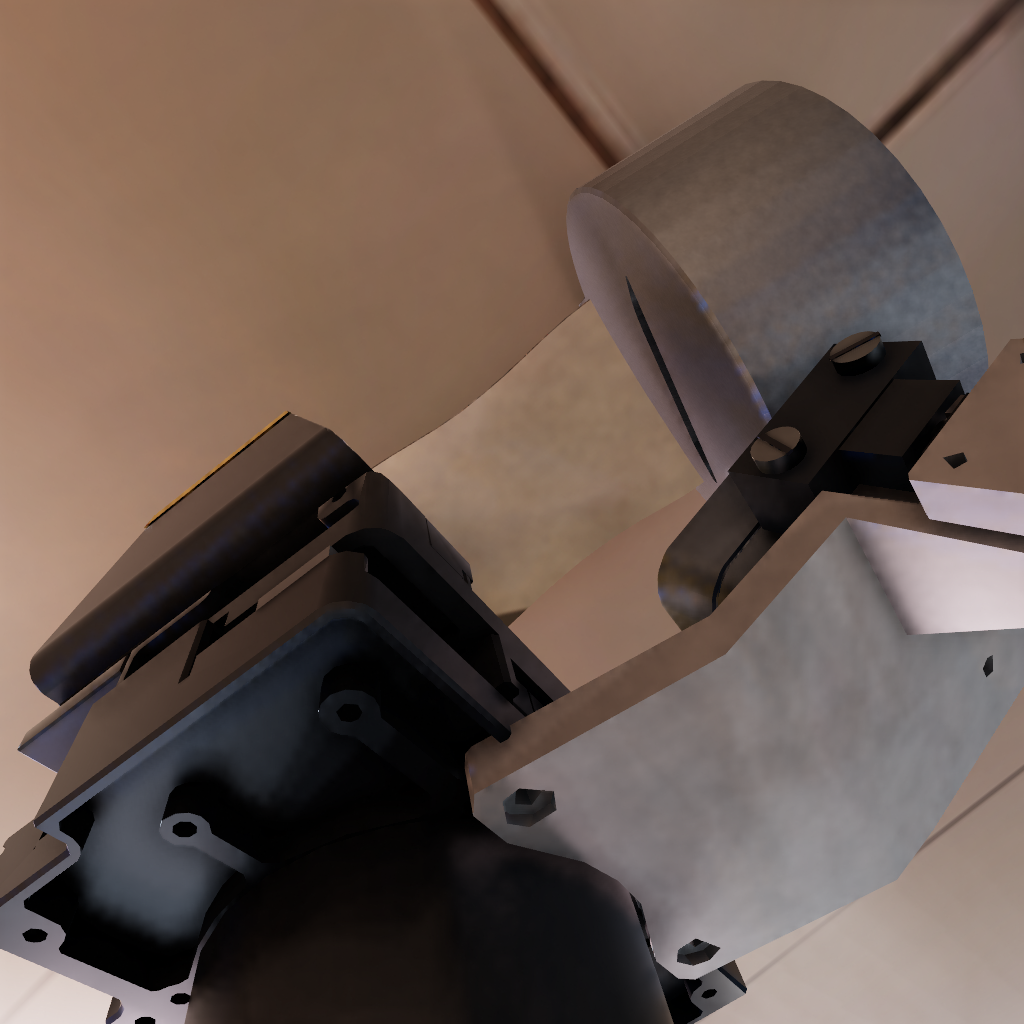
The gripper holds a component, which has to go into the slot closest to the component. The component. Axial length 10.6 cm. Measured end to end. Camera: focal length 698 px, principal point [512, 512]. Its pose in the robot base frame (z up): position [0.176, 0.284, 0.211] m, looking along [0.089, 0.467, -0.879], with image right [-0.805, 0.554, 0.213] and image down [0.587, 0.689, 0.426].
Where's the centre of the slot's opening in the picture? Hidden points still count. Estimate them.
[670, 385]

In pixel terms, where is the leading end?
[650, 393]

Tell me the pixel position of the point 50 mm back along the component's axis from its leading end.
[482, 516]

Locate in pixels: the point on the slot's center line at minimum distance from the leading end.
[653, 396]

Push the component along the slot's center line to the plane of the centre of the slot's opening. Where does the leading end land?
[667, 383]

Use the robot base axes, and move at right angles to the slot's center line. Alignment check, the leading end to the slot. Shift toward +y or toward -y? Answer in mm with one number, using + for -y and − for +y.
0.2

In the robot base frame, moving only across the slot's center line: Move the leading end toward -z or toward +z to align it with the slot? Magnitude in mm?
+z, 2.3 mm

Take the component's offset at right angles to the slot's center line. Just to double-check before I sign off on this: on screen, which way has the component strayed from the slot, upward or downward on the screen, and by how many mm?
Upward, 0.9 mm

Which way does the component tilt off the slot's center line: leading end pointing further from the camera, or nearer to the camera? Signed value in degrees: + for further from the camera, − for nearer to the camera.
-2

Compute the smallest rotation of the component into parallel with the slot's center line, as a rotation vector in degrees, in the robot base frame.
[0, 1, -5]

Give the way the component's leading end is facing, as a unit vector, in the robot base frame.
[-1.00, 0.01, -0.01]

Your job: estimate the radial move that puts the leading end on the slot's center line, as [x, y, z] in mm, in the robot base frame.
[0.0, -0.2, 2.3]

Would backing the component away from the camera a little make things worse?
Yes

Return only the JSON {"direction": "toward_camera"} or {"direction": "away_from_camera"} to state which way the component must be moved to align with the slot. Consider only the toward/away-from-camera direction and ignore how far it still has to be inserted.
{"direction": "toward_camera"}

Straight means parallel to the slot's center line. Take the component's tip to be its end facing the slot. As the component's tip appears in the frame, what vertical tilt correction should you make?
Tip tilted down
